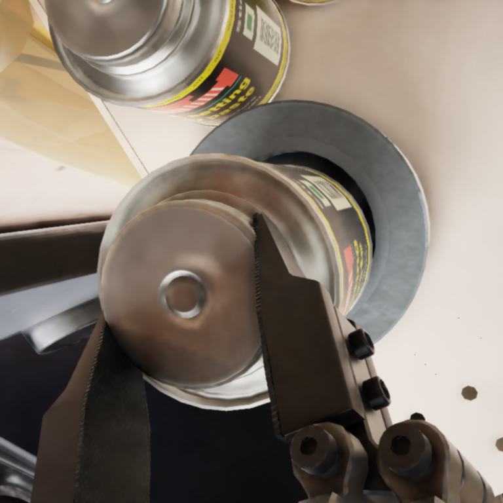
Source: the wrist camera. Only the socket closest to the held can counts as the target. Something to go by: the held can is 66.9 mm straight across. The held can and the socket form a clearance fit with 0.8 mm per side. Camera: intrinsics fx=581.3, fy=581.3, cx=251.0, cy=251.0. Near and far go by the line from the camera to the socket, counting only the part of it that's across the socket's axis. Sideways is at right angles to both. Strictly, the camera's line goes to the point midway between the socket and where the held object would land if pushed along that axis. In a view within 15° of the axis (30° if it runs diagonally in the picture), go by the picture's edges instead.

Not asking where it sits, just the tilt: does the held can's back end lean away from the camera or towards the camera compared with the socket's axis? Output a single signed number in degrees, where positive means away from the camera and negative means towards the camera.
-1

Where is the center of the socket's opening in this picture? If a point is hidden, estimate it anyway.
(287, 237)

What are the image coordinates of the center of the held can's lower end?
(285, 251)

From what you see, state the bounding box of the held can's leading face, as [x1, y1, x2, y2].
[204, 164, 372, 335]

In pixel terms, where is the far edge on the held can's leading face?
(210, 281)

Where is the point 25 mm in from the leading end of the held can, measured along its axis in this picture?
(268, 259)

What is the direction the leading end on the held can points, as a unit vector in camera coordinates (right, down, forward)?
[0.29, -0.11, 0.95]

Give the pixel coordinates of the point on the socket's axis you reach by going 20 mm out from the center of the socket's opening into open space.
(274, 242)

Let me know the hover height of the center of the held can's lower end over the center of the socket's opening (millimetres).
6.0
